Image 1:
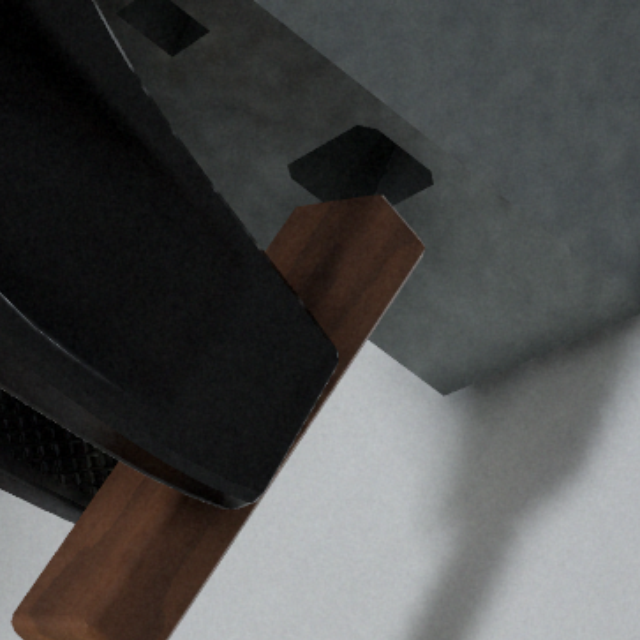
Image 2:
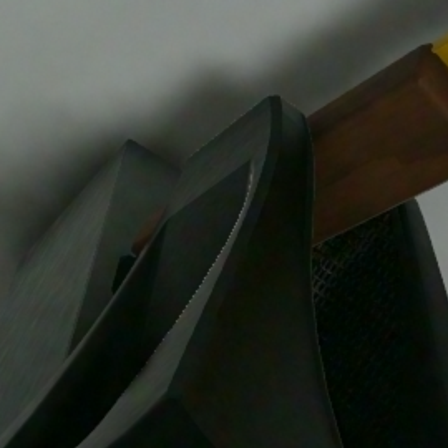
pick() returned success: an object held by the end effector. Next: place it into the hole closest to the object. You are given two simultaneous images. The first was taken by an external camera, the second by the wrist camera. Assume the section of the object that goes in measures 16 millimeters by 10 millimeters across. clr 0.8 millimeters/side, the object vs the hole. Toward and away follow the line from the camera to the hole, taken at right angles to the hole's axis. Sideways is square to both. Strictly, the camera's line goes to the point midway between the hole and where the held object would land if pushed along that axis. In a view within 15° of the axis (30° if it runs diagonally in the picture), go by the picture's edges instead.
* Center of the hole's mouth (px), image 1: (359, 174)
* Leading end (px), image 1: (365, 222)
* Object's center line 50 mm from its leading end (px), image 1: (131, 565)
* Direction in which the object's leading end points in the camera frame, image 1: [0.50, -0.75, 0.43]
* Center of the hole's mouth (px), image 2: (156, 296)
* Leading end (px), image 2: (166, 263)
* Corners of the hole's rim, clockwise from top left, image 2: (121, 250), (199, 294), (191, 342), (109, 297)
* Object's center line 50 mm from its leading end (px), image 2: (391, 138)
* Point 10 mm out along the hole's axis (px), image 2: (187, 269)
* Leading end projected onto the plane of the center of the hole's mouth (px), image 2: (146, 281)
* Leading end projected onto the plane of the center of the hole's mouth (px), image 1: (384, 177)
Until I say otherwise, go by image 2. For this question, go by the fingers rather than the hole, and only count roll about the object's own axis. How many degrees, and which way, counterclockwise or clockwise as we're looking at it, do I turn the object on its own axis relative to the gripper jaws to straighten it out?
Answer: 12 degrees counterclockwise
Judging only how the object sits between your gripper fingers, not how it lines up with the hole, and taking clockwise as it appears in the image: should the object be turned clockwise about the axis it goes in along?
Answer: No
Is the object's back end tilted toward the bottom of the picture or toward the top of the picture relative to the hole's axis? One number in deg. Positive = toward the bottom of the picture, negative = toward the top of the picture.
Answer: 9
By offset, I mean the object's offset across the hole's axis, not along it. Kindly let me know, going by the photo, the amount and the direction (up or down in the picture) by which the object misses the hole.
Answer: Up, 3.1 mm
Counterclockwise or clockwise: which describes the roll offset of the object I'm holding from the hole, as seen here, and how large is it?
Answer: Clockwise, 10°.
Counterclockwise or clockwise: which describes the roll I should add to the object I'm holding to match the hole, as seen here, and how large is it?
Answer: Counterclockwise, 10°.
